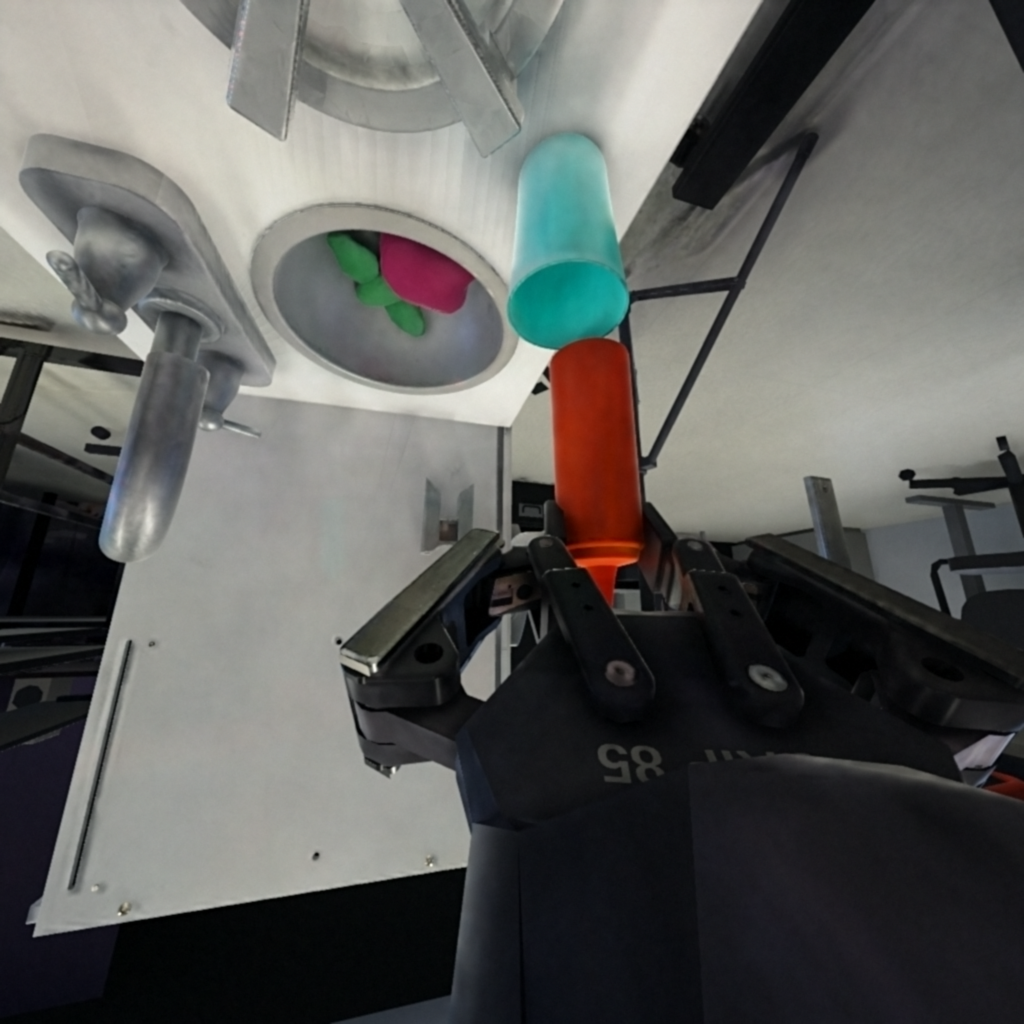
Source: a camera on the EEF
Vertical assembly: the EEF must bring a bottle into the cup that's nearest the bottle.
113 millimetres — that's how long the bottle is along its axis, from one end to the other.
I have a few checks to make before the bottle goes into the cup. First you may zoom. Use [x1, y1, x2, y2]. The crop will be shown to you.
[360, 180, 840, 660]
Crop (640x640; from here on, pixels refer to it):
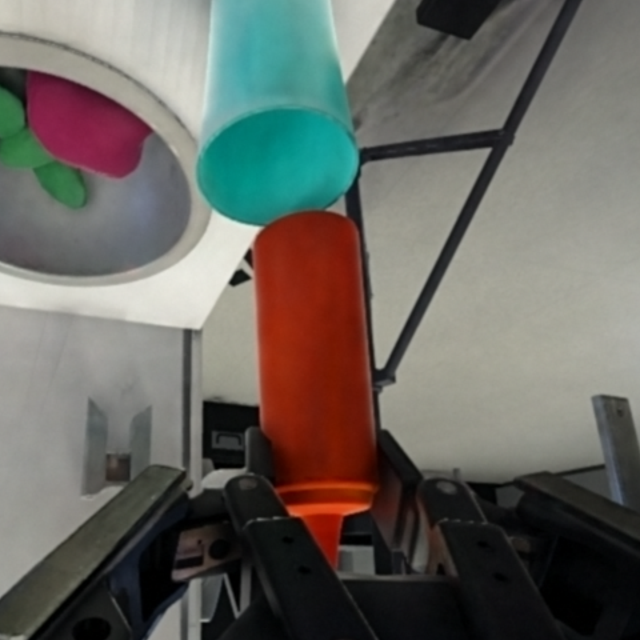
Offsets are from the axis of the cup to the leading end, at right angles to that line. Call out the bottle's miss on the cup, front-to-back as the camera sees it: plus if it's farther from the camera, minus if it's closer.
+26 mm
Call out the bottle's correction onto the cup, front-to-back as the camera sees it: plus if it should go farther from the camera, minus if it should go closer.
-26 mm
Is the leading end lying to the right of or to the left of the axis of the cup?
right
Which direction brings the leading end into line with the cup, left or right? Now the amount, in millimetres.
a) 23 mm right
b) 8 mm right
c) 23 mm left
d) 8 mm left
d
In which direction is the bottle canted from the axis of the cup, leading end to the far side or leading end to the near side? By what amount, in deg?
near side, 0.6 degrees
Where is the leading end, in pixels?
[304, 242]
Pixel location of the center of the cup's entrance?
[275, 175]
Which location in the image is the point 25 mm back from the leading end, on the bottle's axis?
[308, 308]
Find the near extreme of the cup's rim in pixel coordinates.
[270, 110]
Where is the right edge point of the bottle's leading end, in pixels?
[358, 235]
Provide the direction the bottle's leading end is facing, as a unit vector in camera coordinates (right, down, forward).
[-0.01, -0.97, 0.23]
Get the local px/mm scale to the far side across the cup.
2.4
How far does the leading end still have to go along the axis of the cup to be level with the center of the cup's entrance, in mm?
6 mm
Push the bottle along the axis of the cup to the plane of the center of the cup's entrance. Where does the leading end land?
[303, 226]
